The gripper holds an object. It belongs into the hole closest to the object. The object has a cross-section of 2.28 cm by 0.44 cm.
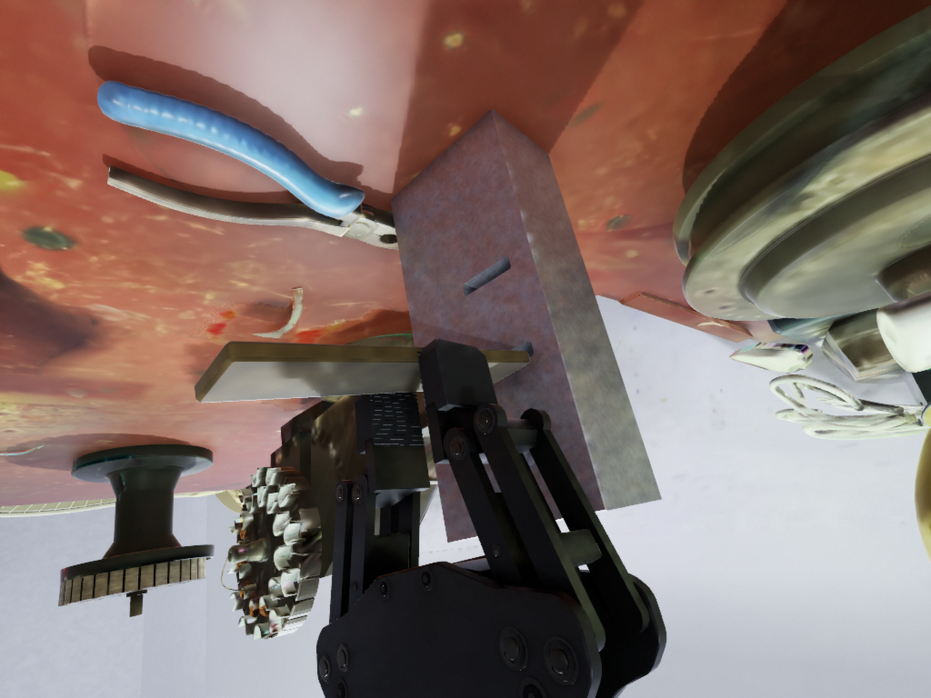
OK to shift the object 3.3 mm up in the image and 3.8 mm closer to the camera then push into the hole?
No. That move goes the wrong way. Swing the object's rear end 7 deg up in the image, pivoting on its leading end. Twist it 4 deg clockwise, as seen from its rear end. Move the object 3.3 mm up in the image and 3.8 mm farther from the camera. Then slide it straight in.
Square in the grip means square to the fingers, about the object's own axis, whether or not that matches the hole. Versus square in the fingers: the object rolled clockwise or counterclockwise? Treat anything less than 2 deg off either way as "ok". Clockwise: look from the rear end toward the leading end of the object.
ok
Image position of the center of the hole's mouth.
[505, 360]
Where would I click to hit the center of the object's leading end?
[506, 369]
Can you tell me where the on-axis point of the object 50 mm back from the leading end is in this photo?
[390, 371]
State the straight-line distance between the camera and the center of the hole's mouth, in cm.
17.4 cm
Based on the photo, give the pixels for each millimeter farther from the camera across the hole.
2.2
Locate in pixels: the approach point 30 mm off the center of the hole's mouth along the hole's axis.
[447, 347]
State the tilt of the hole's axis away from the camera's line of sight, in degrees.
39 deg
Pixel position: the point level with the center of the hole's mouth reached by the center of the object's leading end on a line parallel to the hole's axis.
[512, 371]
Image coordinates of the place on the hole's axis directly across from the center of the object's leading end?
[500, 359]
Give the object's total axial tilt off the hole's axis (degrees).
7 deg
